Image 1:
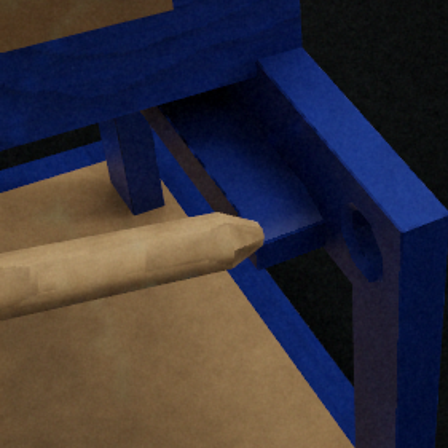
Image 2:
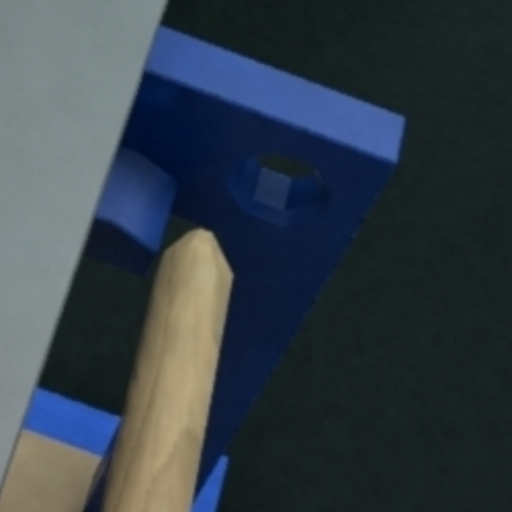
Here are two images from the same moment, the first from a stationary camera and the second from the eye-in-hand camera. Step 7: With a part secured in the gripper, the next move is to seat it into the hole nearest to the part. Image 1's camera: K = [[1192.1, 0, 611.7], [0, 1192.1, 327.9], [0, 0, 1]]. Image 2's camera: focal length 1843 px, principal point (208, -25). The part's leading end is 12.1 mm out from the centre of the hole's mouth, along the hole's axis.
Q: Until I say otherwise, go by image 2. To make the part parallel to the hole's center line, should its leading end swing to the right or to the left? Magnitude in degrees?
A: right, 3°
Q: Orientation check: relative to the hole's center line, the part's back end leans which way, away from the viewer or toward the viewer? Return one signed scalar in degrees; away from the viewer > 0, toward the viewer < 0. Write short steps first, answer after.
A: Leading end at (201, 239)
30 mm back along its center line: (161, 429)
If it were straight, that would be at (138, 464)
The difference has a component of 34.3 px toward the viewer
At about 5.37 px/mm, that's 34.3 / 5.37 = 6.4 mm
Its back end leans asin(6.4 / 30) = 12° that way, so its leading end points away from the viewer
Answer: -12
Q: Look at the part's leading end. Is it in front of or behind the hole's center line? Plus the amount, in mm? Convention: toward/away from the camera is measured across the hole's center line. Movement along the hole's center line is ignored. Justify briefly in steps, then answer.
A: Image 2: leading end at (201, 239), hole at (279, 189)
Image 1: leading end at (259, 233), hole at (361, 242)
Let g be the gap along the axis, d the offset away from image 2's camera, and s the offset to the right in image 2
s ≈ -7.3 mm
In image 2 it looks 7.7 mm out along the axis: 0.76 g + 0.64 d + 0.01 s = 7.7
In image 1 it looks -6.4 mm across the axis (down is positive): 0.76 d + 0.65 s = -6.4
Solving: g = 12.1 mm, d = -2.2 mm
Answer: in front, 2.2 mm
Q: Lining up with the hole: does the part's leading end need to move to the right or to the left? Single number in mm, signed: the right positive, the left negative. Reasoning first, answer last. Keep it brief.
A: Leading end at (201, 239), hole at (279, 189)
Gap along the axis ≈ 12.1 mm
Pushed straight in, it lands at (223, 161)
Its miss has a component of 61.3 px to the left
Scale that way ≈ 8.43 px/mm
Offset = 61.3 / 8.43 = 7.3 mm
Answer: 7.3
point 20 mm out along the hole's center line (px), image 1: (232, 293)
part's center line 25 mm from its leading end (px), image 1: (81, 270)
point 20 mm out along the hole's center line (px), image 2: (246, 323)
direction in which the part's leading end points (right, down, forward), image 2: [0.13, -0.51, 0.85]
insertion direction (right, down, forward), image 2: [0.21, -0.66, 0.72]
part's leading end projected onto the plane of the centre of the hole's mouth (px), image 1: (335, 205)
